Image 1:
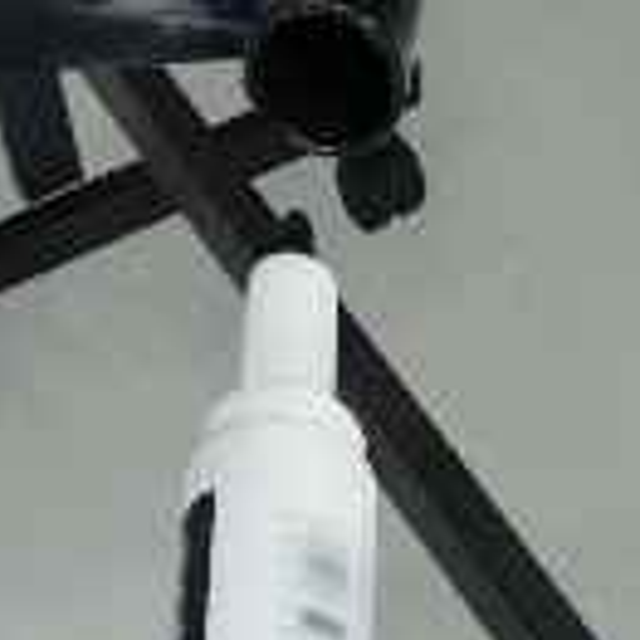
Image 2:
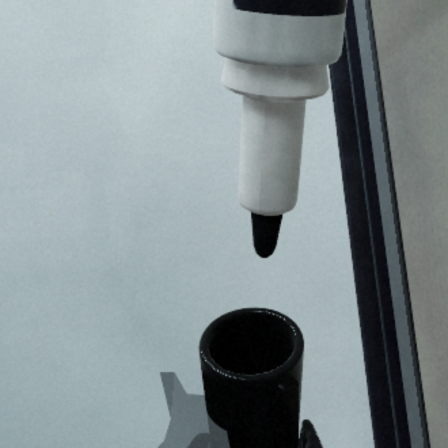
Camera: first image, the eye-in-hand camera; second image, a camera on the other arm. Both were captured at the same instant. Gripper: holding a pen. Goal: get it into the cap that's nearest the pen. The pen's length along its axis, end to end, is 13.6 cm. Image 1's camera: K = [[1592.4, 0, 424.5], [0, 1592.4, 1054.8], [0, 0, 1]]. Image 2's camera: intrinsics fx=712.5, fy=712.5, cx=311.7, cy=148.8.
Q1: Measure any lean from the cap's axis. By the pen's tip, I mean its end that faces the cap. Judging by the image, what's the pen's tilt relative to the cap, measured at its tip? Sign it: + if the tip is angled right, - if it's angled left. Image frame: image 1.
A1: -9°
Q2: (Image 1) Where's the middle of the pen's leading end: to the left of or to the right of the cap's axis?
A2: Right
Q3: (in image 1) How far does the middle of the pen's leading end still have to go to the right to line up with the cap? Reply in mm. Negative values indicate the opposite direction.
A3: -0.6
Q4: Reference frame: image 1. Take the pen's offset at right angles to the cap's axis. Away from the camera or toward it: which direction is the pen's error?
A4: Away from the camera.
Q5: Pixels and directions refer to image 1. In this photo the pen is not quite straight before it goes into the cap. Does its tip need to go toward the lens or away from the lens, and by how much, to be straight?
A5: Away from the lens, 3°
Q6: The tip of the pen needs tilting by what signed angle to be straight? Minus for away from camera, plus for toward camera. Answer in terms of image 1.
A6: -3°
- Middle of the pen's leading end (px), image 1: [297, 213]
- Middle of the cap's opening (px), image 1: [323, 83]
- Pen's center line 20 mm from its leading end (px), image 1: [285, 410]
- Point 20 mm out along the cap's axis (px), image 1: [280, 247]
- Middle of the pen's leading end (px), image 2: [264, 256]
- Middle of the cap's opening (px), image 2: [251, 340]
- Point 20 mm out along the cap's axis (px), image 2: [249, 217]
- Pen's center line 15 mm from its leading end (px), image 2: [271, 146]
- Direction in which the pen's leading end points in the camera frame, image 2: [-0.08, 0.94, 0.32]
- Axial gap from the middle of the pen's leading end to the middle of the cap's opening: 13.6 mm
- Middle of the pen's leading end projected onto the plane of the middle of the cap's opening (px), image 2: [264, 337]
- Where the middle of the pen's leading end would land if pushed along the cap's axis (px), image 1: [325, 104]
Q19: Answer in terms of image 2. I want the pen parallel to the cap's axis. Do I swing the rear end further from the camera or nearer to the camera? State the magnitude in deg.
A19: Nearer, 9 degrees
